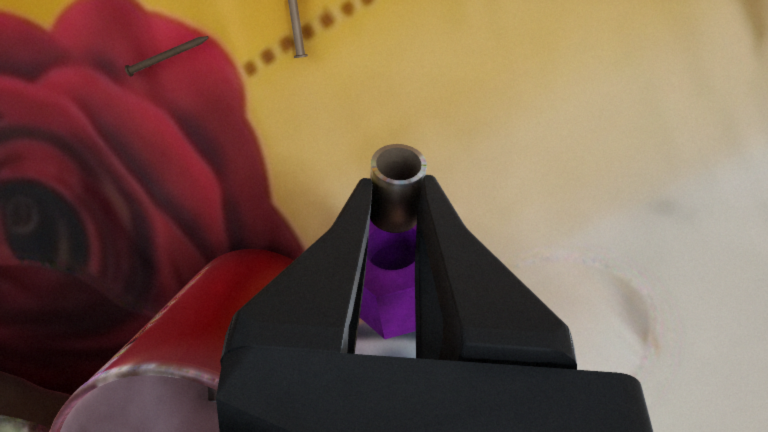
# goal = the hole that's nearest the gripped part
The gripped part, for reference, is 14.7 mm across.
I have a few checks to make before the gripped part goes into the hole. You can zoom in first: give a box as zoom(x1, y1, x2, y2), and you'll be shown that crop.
zoom(310, 100, 500, 290)
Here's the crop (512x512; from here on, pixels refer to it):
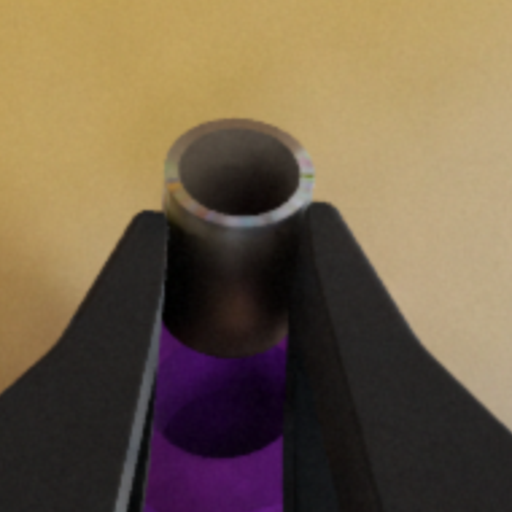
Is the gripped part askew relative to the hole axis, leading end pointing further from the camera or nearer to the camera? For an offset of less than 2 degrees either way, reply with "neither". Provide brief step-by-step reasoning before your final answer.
If it were straight, the gripped part would be seen about 39° from end-on
It's seen about 40° from end-on
Its rear end leans 40 - 39 = 1° further from the camera, so its leading end points nearer to the camera
Final answer: neither
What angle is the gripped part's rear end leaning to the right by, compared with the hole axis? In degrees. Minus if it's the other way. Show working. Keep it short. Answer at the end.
Leading end at (227, 303)
10 mm back along its center line: (233, 240)
If it were straight, that would be at (218, 242)
The difference has a component of 14.9 px to the right
At about 9.87 px/mm, that's 14.9 / 9.87 = 1.5 mm
Its rear end leans asin(1.5 / 10) = 9° that way, so its leading end points to the left
Final answer: 9
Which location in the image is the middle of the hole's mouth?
(225, 393)
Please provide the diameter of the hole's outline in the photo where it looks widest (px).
157
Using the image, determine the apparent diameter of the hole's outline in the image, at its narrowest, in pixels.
125
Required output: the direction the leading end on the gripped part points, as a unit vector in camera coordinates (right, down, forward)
[-0.05, 0.64, 0.77]
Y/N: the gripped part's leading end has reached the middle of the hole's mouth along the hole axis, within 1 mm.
no
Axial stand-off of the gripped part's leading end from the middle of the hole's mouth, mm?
16.5 mm
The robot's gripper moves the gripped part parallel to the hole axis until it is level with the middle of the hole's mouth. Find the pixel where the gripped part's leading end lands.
(240, 395)
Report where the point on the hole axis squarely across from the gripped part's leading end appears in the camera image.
(210, 301)
